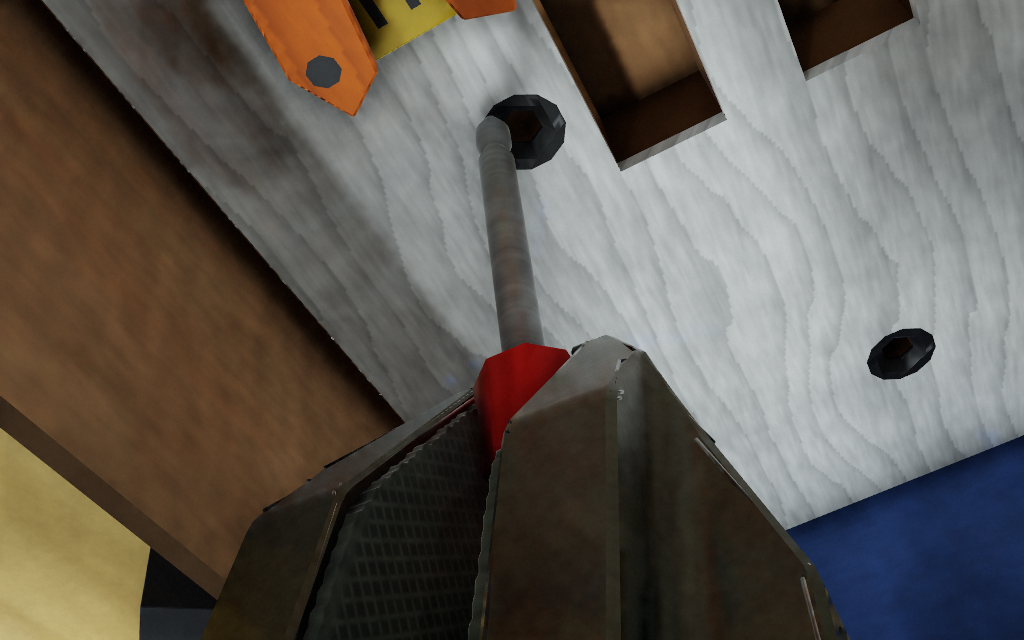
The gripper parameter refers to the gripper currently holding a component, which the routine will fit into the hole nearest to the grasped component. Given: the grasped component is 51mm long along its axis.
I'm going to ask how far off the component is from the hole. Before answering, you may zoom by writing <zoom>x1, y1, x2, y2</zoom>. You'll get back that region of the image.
<zoom>360, 0, 650, 290</zoom>
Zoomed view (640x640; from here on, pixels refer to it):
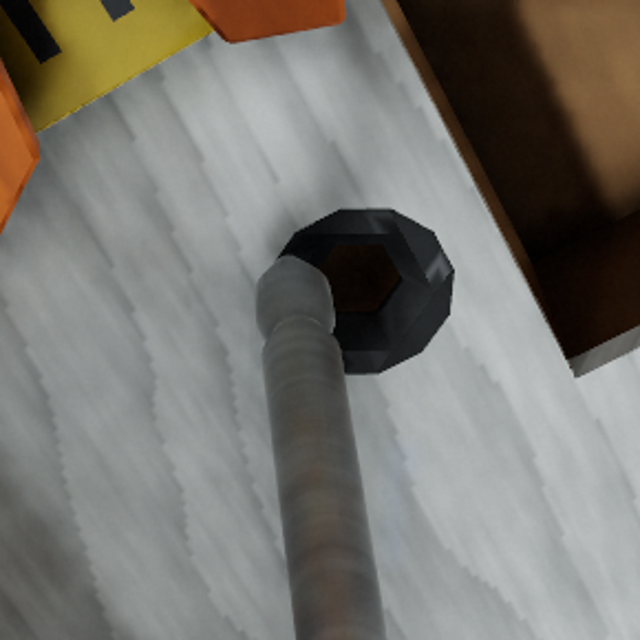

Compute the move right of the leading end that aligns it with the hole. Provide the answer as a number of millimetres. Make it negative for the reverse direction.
3.4

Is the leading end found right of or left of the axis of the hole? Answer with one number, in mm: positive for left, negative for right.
3.4

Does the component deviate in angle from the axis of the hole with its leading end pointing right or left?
Right

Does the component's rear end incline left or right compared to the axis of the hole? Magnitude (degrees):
Left, 2°

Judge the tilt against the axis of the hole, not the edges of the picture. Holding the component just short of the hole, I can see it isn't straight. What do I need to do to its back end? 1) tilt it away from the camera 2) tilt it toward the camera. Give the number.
2

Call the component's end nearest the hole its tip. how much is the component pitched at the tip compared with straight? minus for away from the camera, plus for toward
+4°

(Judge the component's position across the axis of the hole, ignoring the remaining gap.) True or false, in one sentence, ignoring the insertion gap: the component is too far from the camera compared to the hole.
False, it is not too far from the camera.

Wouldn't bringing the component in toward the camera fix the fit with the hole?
No
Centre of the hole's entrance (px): (360, 293)
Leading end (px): (287, 266)
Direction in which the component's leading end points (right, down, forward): [-0.10, -0.70, 0.71]
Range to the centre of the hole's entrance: 12.6 cm

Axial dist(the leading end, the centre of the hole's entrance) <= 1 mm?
Yes
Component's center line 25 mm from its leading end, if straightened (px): (348, 546)
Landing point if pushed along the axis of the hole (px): (286, 258)
